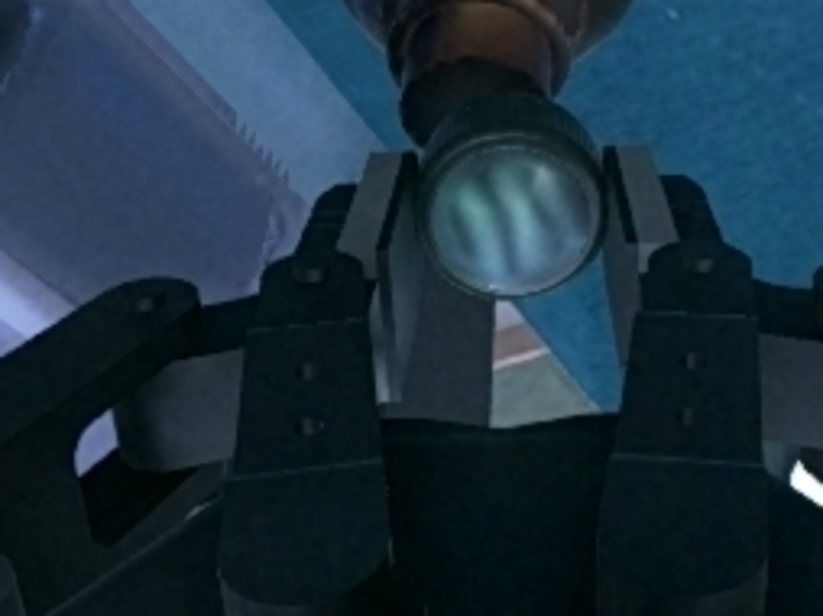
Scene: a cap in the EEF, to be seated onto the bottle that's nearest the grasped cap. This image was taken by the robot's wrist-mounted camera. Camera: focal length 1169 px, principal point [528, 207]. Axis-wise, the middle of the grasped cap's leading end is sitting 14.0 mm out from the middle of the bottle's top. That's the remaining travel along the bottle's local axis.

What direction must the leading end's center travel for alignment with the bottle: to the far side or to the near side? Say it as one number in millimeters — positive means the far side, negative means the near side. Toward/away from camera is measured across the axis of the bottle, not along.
0
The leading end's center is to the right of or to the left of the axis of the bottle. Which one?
Right
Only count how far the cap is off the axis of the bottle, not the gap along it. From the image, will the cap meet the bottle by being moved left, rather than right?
Yes
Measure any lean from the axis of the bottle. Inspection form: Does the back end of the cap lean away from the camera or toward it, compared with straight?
The back end leans 21.0° toward the camera.
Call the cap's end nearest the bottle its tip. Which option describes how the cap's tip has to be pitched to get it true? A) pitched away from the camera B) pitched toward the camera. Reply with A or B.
B
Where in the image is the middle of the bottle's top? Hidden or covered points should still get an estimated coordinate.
[475, 114]
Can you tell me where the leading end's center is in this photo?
[511, 176]
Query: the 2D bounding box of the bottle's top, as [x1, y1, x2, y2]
[399, 54, 551, 168]
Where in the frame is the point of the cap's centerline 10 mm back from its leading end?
[511, 203]
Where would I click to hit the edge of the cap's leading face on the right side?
[601, 180]
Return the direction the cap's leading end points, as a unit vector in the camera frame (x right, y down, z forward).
[-0.01, -0.43, 0.90]
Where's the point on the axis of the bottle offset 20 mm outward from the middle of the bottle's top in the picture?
[469, 201]
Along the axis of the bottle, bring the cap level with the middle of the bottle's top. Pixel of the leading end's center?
[513, 116]
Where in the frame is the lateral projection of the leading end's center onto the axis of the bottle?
[471, 174]
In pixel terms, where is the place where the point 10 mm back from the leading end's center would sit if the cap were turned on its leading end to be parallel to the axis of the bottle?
[509, 222]
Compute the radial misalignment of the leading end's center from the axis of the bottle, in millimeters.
6
